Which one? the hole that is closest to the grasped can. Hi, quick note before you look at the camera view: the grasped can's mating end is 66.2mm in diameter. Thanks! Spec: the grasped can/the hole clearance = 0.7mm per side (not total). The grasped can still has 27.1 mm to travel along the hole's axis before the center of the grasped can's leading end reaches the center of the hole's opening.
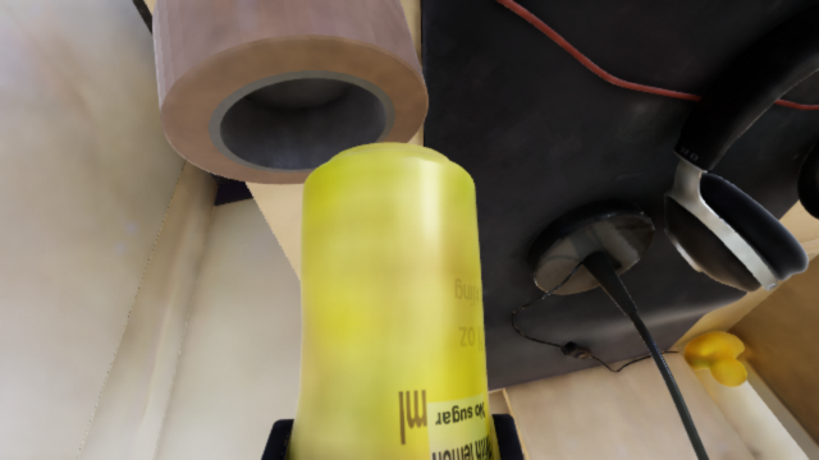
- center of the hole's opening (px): [309, 132]
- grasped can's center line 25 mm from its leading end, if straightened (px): [405, 231]
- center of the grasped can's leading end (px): [390, 172]
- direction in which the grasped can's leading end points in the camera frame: [-0.02, -0.96, 0.27]
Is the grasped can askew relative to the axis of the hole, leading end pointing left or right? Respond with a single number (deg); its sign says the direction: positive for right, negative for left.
12.8
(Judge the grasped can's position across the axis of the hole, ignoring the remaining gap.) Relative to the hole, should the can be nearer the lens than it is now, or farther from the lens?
Farther
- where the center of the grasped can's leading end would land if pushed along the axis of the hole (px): [375, 113]
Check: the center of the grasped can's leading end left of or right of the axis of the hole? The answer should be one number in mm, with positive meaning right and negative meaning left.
28.6
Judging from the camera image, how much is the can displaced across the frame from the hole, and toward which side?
28.6 mm toward the right
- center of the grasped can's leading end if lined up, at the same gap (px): [320, 191]
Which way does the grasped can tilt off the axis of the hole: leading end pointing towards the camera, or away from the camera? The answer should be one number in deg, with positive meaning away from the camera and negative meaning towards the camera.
0.4
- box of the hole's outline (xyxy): [219, 78, 386, 169]
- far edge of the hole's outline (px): [322, 166]
